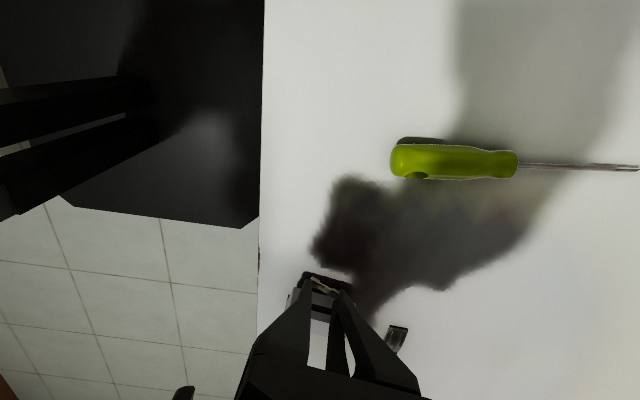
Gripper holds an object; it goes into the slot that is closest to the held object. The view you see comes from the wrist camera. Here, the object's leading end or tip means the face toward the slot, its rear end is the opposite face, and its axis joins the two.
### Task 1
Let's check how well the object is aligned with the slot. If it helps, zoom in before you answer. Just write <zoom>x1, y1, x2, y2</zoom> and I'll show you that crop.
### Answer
<zoom>250, 240, 350, 340</zoom>
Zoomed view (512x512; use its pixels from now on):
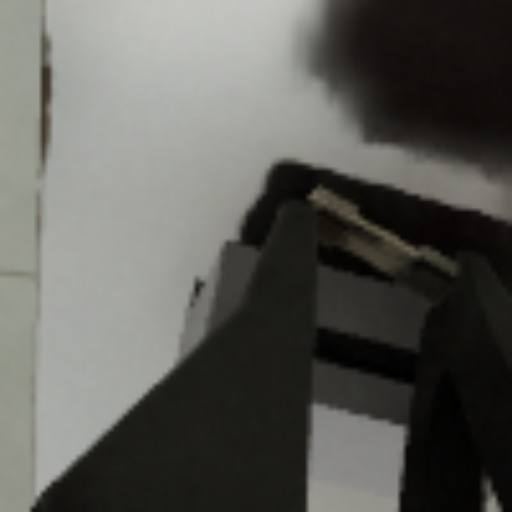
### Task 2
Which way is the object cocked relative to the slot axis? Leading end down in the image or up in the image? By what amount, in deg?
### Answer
6 deg up
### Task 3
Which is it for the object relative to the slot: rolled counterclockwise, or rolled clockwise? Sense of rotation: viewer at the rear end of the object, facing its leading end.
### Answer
clockwise
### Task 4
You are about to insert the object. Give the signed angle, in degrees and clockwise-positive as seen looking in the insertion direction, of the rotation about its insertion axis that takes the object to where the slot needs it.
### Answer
-14°
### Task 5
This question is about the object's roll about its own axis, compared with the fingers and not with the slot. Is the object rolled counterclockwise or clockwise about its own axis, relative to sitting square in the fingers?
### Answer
clockwise
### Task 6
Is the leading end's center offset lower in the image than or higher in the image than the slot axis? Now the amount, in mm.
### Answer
4 mm higher
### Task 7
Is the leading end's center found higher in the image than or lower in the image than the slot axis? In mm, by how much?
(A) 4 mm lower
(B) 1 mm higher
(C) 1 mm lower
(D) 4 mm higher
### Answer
D
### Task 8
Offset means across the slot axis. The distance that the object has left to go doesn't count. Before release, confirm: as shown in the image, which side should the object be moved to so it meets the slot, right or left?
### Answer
Right
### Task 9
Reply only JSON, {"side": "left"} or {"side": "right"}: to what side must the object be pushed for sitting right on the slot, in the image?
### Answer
{"side": "right"}
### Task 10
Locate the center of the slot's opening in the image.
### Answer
[353, 352]
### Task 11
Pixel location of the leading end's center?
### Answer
[365, 260]
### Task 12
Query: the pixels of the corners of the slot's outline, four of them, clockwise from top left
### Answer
[281, 317], [430, 356], [426, 386], [275, 347]
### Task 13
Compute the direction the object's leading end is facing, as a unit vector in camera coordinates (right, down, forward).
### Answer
[-0.27, 0.56, 0.78]
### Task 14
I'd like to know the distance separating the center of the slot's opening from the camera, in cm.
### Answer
21.0 cm
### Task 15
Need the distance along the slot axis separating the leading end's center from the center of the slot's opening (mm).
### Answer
21
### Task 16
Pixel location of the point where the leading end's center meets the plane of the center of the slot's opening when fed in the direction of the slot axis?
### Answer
[324, 321]
